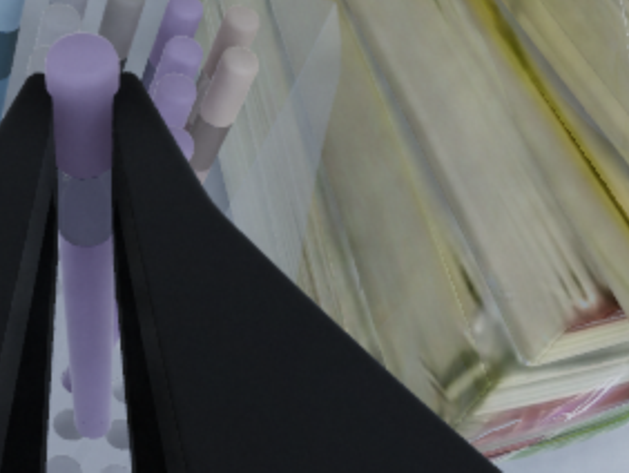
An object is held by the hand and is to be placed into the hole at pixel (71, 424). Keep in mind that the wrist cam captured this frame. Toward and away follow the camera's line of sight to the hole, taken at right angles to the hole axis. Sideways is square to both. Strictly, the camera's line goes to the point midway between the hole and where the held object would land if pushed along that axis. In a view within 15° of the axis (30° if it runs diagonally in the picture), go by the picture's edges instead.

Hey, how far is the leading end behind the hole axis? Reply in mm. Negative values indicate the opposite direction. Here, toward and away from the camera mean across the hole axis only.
-4
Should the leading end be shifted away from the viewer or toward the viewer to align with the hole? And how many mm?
away, 4 mm
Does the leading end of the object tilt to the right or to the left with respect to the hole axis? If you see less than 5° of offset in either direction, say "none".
right
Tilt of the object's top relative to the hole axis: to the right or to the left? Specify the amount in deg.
left, 10°
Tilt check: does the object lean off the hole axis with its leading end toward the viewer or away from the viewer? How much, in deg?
away, 6°
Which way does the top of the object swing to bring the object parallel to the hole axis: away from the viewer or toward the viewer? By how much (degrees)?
away, 6°
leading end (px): (93, 424)
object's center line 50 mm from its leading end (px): (90, 348)
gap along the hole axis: 18 mm
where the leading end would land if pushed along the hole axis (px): (79, 445)
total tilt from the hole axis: 12°
